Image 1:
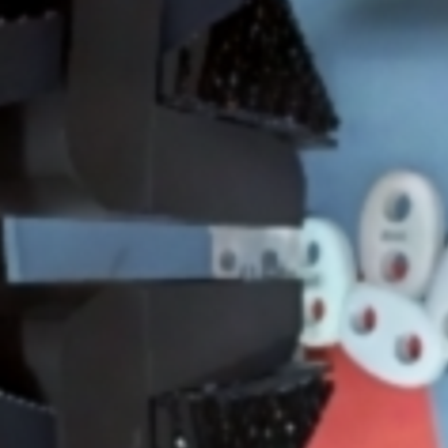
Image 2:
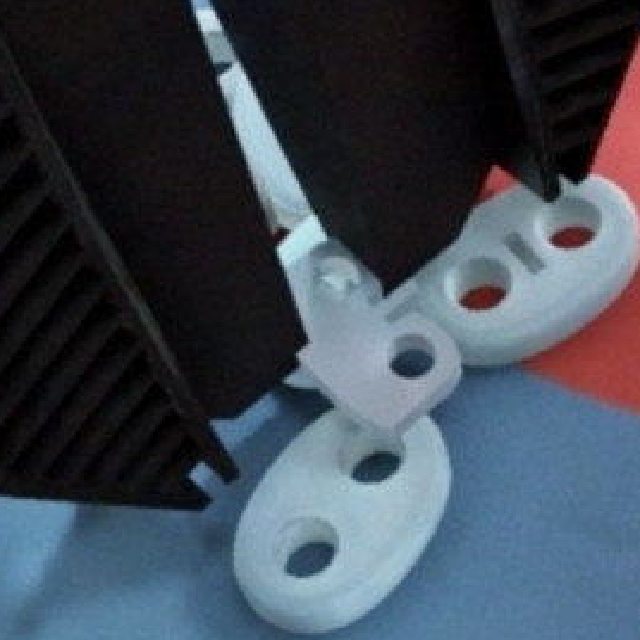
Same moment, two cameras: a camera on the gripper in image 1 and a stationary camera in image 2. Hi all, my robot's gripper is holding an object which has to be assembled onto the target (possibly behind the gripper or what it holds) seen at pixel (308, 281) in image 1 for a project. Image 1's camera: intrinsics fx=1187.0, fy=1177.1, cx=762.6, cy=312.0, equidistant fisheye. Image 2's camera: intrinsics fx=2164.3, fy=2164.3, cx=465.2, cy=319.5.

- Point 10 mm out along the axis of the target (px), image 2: (327,208)
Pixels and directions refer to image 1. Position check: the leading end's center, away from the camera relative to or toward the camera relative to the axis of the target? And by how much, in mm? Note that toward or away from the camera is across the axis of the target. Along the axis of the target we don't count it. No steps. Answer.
Away, 8.7 mm
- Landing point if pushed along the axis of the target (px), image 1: (268,255)
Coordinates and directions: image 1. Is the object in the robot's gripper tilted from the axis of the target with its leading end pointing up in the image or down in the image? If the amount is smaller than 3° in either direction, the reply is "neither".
neither
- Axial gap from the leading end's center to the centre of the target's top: 2.7 mm
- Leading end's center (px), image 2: (365,340)
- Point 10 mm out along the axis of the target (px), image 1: (276,280)
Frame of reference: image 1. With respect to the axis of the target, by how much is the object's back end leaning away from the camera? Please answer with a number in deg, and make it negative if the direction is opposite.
+8
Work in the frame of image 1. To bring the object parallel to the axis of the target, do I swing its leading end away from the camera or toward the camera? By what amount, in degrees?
Away, 8°
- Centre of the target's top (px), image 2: (347,268)
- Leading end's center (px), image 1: (260,254)
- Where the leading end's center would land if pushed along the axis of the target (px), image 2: (370,355)
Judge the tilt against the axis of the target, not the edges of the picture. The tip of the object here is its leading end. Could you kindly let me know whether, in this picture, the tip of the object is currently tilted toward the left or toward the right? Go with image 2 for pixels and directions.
The tip is tilted toward the left.
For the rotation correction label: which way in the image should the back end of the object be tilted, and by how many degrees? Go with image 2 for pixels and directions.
Left, 4°
